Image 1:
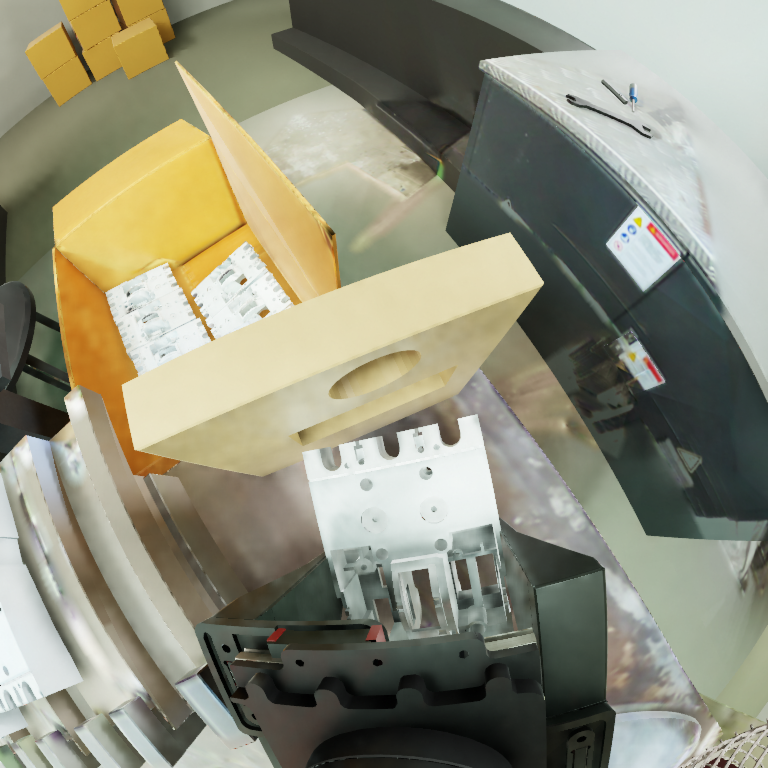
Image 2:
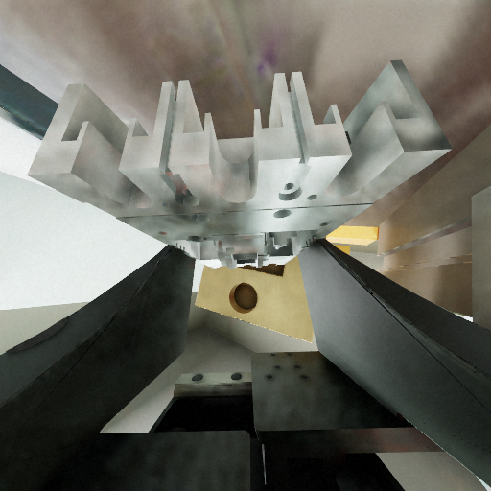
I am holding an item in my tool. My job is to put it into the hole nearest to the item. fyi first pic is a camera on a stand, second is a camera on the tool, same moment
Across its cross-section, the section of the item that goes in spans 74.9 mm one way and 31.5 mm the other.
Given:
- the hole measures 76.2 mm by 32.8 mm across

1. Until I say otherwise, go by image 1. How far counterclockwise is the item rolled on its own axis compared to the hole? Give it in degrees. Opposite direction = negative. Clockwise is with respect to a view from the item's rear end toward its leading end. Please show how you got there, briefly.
Across its leading end, its midline runs from (315, 449) to (475, 414)
Matched to the hole, that would run from (309, 450) to (471, 415)
So it's rolled about 15° counterclockwise
Answer: 15
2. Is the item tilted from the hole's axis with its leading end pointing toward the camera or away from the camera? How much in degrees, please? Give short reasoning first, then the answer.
If it were straight, the item would be seen about 83° from end-on
It's seen about 90° from end-on
Its rear end leans 90 - 83 = 7° away from the camera, so its leading end points toward the camera
Answer: Toward, 7°
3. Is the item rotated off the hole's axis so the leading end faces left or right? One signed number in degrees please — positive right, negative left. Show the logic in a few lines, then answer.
Leading end at (392, 433)
50 mm back along its center line: (415, 540)
If it were straight, that would be at (439, 536)
The difference has a component of 23.4 px left
At about 2.26 px/mm, that's 23.4 / 2.26 = 10.4 mm
Its rear end leans asin(10.4 / 50) = 12° that way, so its leading end points right
Answer: 12
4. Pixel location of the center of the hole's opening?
(375, 408)
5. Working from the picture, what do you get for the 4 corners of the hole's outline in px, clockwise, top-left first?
(287, 436), (458, 364), (445, 386), (302, 446)
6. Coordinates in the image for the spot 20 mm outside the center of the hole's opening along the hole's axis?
(393, 449)
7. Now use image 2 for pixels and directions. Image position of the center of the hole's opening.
(251, 255)
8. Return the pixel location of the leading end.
(246, 251)
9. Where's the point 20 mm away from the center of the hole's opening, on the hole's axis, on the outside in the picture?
(247, 253)
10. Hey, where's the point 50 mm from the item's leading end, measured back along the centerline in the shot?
(245, 236)
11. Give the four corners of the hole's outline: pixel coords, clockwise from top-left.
(224, 237), (287, 247), (282, 277), (218, 263)
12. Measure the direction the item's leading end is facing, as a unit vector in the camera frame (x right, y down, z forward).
[0.03, 0.28, 0.96]
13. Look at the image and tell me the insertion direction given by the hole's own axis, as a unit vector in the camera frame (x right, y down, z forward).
[0.25, 0.18, 0.95]
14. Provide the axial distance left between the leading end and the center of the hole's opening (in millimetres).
13.1 mm
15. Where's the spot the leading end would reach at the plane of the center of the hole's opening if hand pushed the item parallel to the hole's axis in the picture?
(249, 253)
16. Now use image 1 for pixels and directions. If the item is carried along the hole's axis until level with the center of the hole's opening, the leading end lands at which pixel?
(380, 407)
